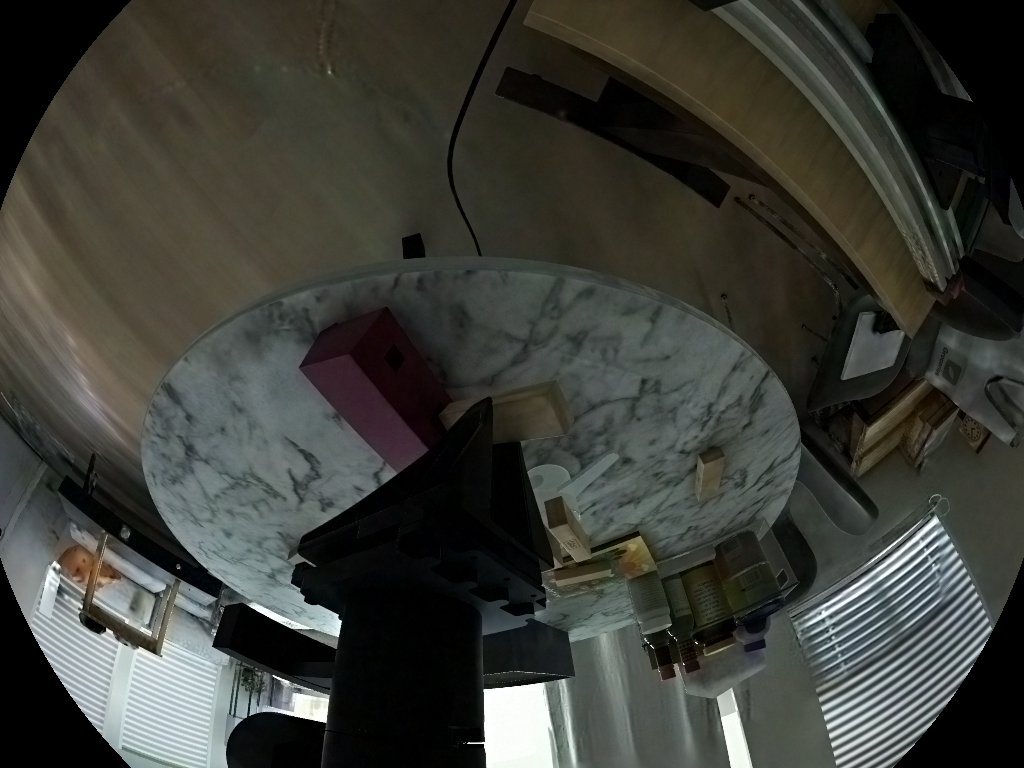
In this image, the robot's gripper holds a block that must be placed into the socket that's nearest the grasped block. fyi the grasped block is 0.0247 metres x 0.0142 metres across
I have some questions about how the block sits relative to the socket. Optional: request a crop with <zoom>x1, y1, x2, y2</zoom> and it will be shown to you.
<zoom>410, 360, 610, 560</zoom>
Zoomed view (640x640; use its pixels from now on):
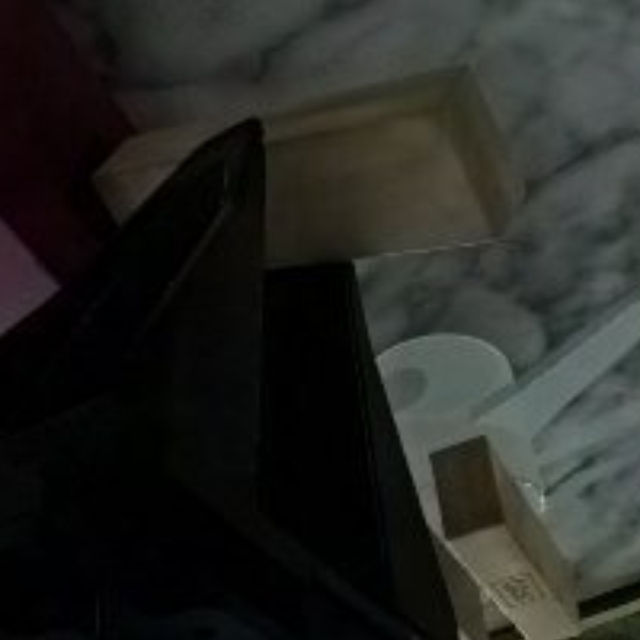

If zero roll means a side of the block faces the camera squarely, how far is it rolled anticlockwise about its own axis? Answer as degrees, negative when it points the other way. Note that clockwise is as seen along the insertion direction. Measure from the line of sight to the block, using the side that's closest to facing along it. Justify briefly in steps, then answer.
Across its leading end, its midline runs from (107,156) to (170,260)
Square to the camera, that would run from (129,145) to (150,273)
So it's rolled about 30° anticlockwise
=> 30

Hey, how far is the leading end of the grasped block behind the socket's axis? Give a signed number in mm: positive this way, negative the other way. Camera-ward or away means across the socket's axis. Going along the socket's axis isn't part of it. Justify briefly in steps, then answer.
Leading end at (139,209), socket at (115,209)
Gap along the axis ≈ 5.8 mm
Pushed straight in, it lands at (115,210)
Its miss has a component of 0.4 px toward the viewer
Scale that way ≈ 3.18 px/mm
Offset = 0.4 / 3.18 = 0.1 mm
=> -0.1

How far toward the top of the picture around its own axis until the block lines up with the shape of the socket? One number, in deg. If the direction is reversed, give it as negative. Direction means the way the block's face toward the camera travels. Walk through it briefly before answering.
Across its leading end, its midline runs from (107,156) to (170,260)
Matched to the socket, that would run from (99,168) to (178,248)
So it's rolled about 15° toward the top of the picture
=> -15

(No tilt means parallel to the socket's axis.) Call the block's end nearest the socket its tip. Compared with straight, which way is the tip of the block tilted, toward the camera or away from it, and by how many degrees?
Away from the camera, 9°

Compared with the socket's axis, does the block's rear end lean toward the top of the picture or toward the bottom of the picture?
Up

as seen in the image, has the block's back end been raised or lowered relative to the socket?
it's been raised.

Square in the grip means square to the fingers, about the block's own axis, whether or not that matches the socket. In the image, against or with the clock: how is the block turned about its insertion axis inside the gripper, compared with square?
with the clock

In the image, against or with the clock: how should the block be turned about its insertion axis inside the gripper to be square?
against the clock

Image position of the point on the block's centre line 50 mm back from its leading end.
(351,174)

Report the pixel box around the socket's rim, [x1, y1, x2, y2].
[63, 132, 162, 284]

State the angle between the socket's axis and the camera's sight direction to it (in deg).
52°

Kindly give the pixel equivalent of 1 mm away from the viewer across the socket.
3.2

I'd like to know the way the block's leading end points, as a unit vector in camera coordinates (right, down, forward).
[-0.79, 0.18, 0.58]
